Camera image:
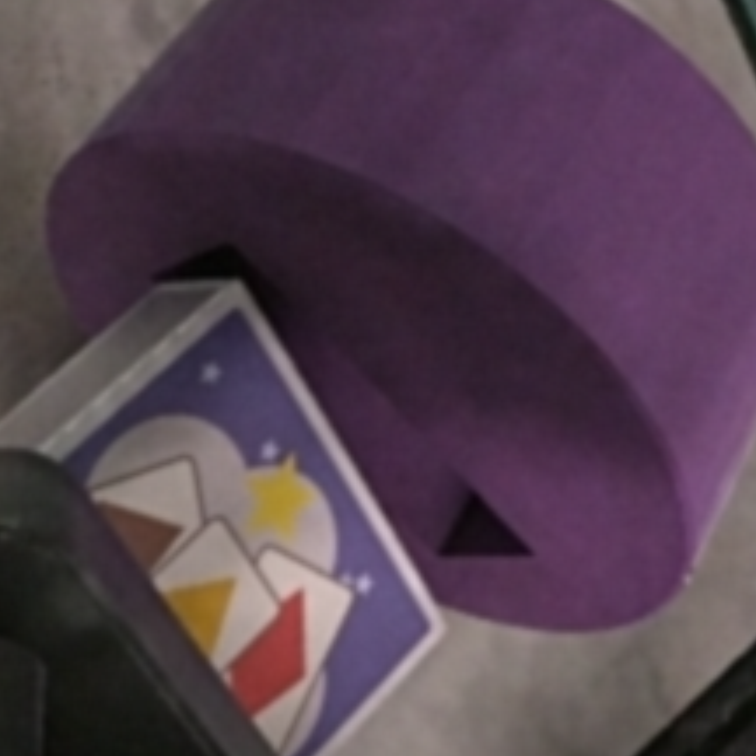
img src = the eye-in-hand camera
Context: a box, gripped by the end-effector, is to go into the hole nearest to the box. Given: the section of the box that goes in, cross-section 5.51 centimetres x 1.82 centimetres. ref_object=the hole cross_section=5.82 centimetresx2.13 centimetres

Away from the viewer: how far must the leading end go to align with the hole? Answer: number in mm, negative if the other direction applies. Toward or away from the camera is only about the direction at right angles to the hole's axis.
0.1

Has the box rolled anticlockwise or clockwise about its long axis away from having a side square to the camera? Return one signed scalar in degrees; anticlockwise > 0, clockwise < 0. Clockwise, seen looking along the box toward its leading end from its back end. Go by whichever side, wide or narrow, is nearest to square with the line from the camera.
-28.0

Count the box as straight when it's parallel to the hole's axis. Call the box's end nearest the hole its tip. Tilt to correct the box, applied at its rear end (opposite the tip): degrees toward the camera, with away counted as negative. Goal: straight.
-1.6°

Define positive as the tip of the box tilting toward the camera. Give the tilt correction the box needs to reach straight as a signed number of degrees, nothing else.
1.6

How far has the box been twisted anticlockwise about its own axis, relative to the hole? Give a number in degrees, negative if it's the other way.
-8.6

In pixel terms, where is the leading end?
[313, 456]

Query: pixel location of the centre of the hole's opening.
[346, 416]

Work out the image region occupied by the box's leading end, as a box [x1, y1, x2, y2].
[163, 274, 452, 626]

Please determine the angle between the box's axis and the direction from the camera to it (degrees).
65.6 deg

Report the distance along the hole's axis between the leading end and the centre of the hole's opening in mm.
7.3 mm

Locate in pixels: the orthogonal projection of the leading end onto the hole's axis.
[317, 459]

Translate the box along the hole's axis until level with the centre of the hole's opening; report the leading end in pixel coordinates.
[342, 413]

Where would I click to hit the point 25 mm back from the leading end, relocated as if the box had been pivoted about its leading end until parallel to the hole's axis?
[205, 616]
